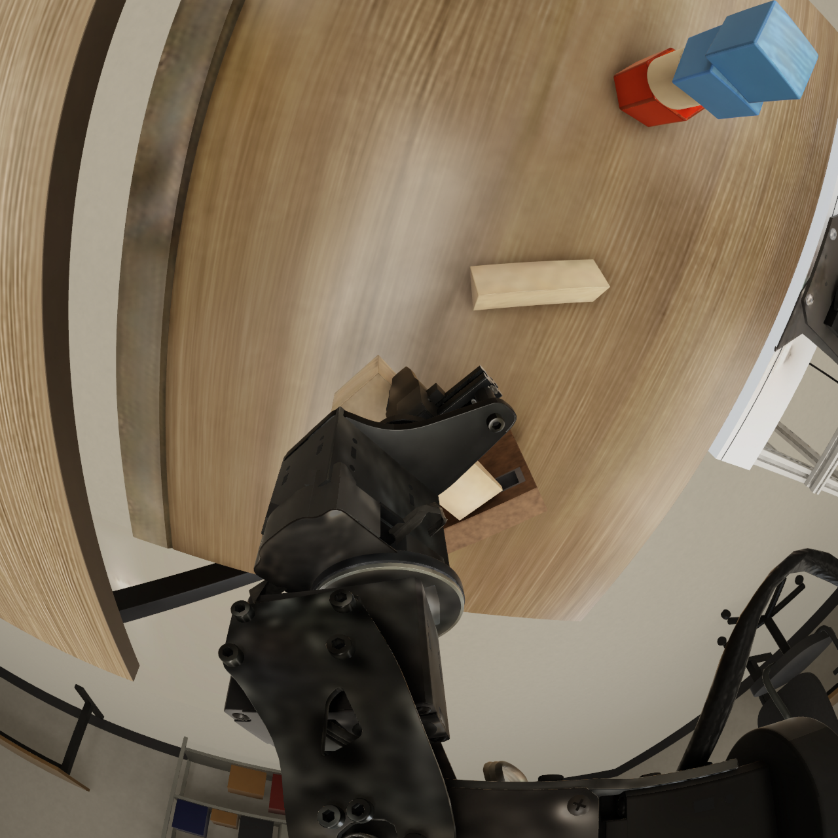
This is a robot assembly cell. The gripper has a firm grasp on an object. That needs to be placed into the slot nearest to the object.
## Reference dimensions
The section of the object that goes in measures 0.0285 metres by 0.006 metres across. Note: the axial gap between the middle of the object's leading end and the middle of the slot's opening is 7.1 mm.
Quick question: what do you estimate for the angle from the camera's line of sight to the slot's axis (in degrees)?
51°
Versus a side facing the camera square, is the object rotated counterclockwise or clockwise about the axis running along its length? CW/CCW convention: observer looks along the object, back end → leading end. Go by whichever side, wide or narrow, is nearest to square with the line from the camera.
Clockwise
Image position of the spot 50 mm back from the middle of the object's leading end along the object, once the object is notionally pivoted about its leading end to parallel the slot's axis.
(438, 431)
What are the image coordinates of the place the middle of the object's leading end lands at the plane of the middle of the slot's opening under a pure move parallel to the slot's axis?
(486, 513)
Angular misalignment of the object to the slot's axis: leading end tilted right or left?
Right
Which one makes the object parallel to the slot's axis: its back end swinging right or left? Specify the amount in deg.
Right, 13°
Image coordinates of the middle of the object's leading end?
(481, 504)
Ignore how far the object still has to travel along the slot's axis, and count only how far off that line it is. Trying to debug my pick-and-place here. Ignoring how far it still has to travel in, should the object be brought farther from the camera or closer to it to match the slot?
Farther
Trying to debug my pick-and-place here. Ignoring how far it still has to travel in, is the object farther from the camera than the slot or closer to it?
Closer
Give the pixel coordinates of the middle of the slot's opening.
(489, 489)
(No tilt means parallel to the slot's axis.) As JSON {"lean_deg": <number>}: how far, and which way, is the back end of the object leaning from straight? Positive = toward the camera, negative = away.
{"lean_deg": -3}
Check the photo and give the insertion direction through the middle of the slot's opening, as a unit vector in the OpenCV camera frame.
[0.47, 0.77, 0.44]
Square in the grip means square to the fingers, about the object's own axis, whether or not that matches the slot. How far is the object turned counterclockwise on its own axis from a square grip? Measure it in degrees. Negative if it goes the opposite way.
0
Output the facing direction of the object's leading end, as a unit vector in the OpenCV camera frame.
[0.66, 0.65, 0.37]
